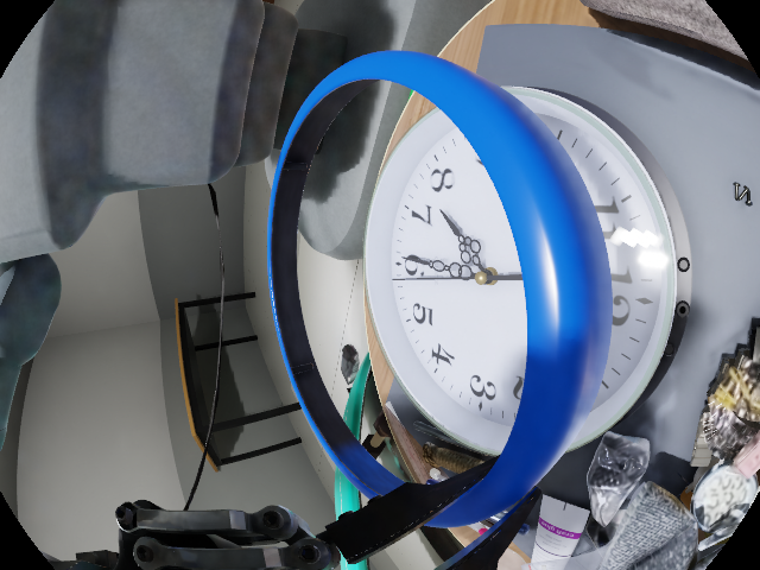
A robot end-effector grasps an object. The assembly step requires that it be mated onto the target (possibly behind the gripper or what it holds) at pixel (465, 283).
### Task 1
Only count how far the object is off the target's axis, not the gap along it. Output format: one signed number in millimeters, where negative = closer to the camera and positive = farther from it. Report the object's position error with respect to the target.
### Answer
31.6
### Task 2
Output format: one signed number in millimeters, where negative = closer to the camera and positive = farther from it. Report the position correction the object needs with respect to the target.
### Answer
-31.6
